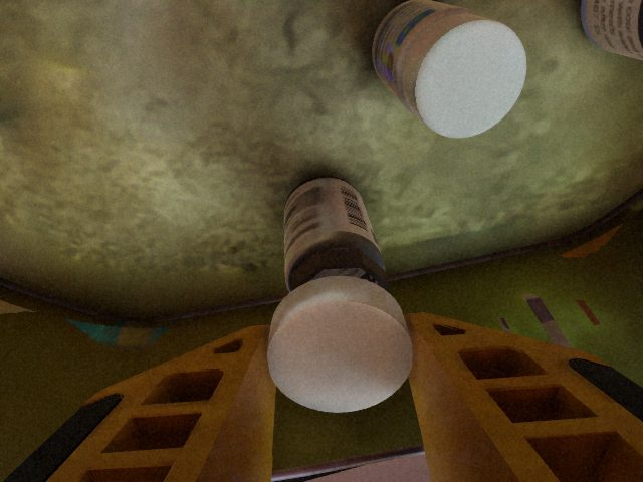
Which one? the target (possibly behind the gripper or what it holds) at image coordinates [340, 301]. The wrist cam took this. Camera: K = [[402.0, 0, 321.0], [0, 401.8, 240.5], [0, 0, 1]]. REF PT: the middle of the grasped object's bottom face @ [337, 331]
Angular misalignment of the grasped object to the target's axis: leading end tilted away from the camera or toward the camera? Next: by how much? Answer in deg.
8° away

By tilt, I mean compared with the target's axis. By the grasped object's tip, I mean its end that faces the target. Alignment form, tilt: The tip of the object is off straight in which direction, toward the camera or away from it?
The tip is off straight by 8° away from the camera.

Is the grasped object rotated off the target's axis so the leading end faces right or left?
Right

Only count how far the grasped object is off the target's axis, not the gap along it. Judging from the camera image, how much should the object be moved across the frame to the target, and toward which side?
1.9 mm toward the right

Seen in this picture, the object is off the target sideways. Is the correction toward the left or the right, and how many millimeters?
Toward the right, 1.9 mm

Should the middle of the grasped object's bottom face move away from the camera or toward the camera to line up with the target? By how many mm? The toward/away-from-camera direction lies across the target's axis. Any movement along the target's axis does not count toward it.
1.0 mm away
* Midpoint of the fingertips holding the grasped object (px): [338, 337]
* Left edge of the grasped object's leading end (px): [272, 340]
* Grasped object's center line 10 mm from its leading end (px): [340, 360]
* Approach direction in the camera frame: [-0.08, -0.56, 0.82]
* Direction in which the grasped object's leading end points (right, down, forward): [-0.01, -0.46, 0.89]
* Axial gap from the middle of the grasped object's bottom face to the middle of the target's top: 11.4 mm
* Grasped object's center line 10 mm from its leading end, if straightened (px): [343, 364]
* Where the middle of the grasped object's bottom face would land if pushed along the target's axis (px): [332, 300]
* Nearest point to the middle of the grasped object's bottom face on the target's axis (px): [345, 333]
